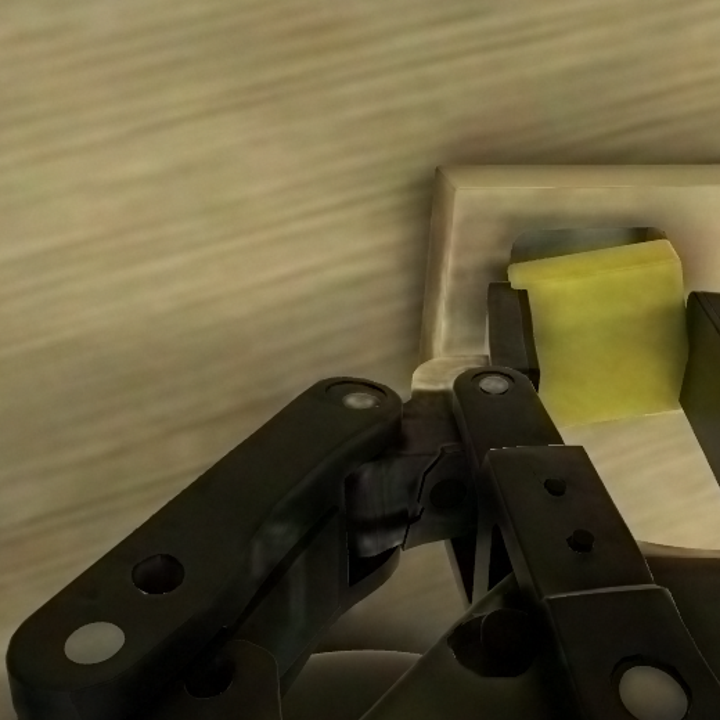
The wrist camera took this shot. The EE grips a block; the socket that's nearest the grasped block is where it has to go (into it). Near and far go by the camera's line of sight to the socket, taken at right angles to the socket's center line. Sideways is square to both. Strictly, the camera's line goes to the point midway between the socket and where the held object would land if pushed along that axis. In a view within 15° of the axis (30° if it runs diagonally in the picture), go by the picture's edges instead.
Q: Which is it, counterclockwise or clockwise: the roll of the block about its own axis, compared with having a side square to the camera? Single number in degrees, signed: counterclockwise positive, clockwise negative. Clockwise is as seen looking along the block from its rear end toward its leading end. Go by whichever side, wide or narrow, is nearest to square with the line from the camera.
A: -9.1
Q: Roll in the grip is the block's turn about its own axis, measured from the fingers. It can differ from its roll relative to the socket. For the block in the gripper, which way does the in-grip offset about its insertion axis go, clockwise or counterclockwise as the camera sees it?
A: counterclockwise
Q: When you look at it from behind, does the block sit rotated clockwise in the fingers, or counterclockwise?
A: counterclockwise
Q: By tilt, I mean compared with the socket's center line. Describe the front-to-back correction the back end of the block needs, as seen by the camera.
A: Leaning away from the camera
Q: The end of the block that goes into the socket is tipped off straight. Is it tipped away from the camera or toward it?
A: away
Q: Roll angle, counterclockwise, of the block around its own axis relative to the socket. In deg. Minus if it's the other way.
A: 15.5
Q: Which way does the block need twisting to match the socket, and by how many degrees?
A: Clockwise, 15.5°
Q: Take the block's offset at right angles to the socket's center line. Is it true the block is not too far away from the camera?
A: Yes
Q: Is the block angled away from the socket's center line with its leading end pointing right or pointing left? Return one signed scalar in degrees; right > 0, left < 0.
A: 11.2
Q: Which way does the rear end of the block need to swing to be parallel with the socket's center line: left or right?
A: right
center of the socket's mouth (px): (581, 312)
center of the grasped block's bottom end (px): (596, 323)
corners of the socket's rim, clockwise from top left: (513, 230), (671, 226), (640, 384), (492, 395)
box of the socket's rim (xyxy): [492, 226, 671, 395]
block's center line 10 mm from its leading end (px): (604, 347)
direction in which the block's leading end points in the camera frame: [0.00, -0.38, 0.92]
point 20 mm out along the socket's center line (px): (625, 361)
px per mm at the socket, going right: 5.0
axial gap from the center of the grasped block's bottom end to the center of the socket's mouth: 0.8 cm
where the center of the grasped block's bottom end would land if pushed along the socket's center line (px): (580, 305)
